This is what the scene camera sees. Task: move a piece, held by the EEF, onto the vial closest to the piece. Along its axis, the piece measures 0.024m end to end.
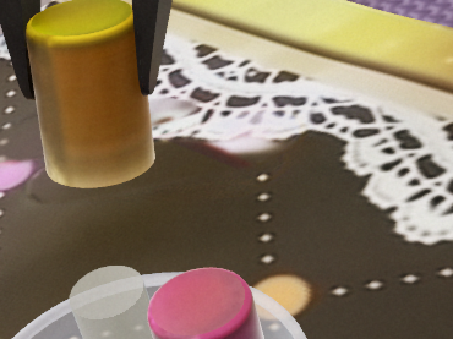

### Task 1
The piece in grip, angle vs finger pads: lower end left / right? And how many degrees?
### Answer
0°
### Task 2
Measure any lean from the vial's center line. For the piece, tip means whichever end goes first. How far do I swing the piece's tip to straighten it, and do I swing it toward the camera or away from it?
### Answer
9°, away from the camera
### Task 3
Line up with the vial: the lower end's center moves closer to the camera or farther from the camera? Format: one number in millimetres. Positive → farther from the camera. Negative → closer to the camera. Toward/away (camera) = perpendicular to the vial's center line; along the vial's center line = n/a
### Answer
-3
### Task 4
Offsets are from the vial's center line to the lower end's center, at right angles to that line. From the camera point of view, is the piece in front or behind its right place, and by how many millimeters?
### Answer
Behind, 3 mm
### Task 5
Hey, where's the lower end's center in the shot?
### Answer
(100, 162)
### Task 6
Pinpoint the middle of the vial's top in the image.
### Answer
(106, 291)
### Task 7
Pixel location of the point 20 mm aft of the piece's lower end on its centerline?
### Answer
(84, 40)
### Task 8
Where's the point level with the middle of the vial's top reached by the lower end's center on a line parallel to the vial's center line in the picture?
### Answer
(135, 267)
